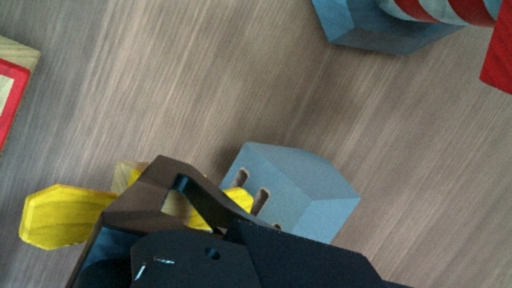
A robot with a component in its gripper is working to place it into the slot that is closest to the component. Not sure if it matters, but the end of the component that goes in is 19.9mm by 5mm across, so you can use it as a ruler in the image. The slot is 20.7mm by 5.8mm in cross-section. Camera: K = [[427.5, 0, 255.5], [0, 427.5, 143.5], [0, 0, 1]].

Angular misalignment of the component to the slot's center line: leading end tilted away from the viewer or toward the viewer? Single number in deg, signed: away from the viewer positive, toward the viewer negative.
-4

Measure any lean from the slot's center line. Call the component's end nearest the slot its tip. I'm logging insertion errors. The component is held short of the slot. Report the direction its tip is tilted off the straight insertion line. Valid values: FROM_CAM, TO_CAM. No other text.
TO_CAM

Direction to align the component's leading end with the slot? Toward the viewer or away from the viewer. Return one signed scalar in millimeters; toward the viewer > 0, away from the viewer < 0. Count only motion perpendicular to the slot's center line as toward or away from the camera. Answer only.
2

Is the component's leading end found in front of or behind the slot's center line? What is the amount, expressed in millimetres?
2 mm behind

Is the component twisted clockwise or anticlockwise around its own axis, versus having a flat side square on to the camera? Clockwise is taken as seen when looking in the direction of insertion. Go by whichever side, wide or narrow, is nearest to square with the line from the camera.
Clockwise

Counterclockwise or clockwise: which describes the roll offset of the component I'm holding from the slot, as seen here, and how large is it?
Counterclockwise, 18°.

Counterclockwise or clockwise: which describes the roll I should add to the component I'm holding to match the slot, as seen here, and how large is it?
Clockwise, 18°.

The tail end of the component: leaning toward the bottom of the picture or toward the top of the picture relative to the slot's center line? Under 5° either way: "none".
none

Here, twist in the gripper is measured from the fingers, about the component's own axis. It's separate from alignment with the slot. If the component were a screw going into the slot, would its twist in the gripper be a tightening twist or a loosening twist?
It would be a loosening twist of 18 degrees.

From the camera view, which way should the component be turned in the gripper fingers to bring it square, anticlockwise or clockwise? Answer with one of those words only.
clockwise

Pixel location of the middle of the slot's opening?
(254,209)

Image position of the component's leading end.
(247,209)

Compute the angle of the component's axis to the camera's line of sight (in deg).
42

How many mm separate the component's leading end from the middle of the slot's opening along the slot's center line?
3 mm

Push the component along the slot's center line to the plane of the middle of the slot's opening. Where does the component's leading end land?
(251,209)

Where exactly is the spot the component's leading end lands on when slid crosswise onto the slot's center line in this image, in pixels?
(250,209)

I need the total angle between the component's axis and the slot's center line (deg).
4
